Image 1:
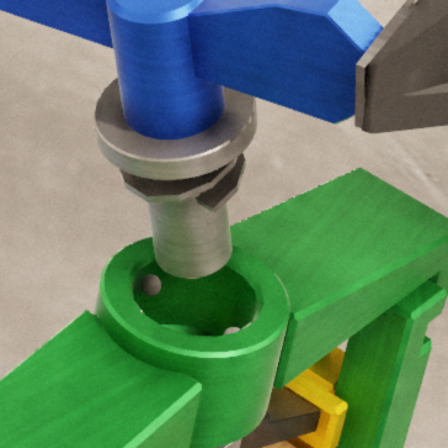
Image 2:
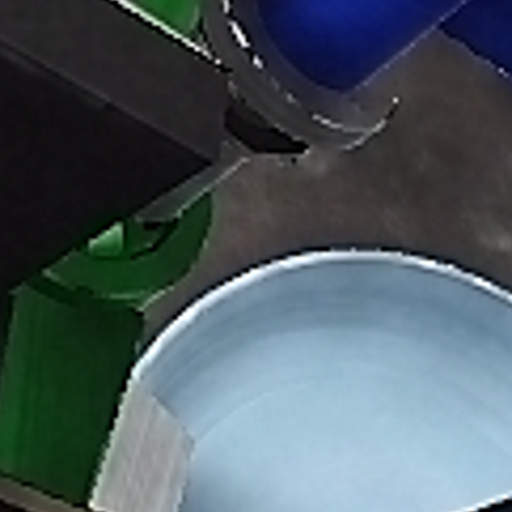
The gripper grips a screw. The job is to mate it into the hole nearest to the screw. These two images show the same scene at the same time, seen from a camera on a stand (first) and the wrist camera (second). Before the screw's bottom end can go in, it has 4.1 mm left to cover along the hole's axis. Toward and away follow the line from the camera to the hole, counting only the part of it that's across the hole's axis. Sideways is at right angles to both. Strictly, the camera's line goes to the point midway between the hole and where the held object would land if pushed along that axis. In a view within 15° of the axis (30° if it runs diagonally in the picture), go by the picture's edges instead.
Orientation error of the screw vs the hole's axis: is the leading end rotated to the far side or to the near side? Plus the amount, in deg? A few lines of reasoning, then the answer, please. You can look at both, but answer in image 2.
If it were straight, the screw would be seen about 36° from end-on
It's seen about 51° from end-on
Its rear end leans 51 - 36 = 15° to the far side, so its leading end points to the near side
So: 15° to the near side
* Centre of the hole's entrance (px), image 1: (196, 292)
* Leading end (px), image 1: (194, 258)
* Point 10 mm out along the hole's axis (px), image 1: (206, 241)
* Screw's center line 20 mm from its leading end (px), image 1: (181, 160)
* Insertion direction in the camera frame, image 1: [-0.14, 0.78, 0.61]
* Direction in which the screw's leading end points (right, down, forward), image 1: [0.11, 0.73, 0.68]
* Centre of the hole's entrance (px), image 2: (100, 172)
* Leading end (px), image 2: (132, 181)
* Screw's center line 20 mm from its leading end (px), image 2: (247, 84)
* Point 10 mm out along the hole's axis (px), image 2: (139, 136)
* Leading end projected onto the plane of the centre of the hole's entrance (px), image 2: (116, 195)
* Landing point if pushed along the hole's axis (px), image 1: (190, 279)

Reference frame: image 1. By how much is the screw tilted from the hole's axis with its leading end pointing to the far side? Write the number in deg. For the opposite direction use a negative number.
7
